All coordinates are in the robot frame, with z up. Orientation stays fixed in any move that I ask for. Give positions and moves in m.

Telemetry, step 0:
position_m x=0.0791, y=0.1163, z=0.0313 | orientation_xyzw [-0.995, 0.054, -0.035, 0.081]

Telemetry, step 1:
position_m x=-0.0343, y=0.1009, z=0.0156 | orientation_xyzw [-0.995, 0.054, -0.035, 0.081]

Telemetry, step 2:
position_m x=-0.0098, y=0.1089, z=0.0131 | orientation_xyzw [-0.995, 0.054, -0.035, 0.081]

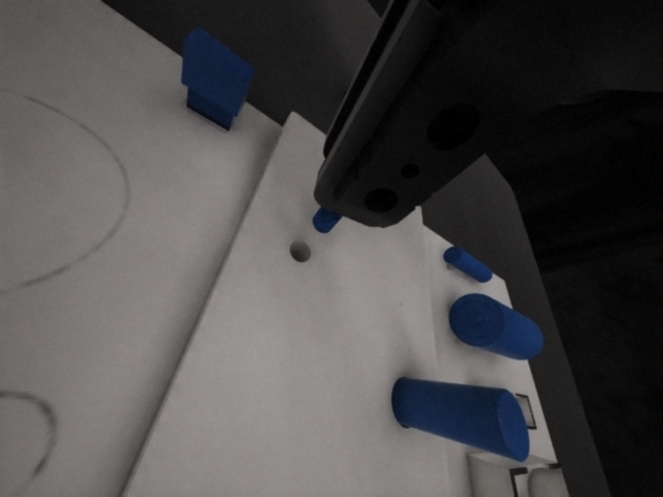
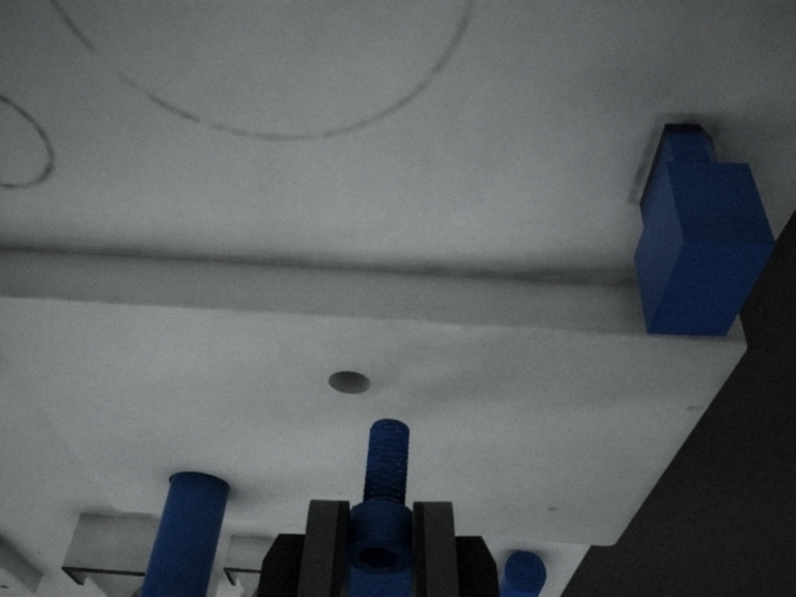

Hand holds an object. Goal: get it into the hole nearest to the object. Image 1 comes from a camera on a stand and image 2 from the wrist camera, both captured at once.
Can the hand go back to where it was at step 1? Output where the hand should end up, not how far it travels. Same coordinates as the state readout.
x=-0.0343, y=0.1009, z=0.0156
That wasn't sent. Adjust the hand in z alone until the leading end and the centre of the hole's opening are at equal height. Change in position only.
x=0.0000, y=0.0000, z=-0.0089
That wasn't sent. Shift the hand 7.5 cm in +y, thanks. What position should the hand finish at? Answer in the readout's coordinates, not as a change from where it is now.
x=-0.0098, y=0.1839, z=0.0131
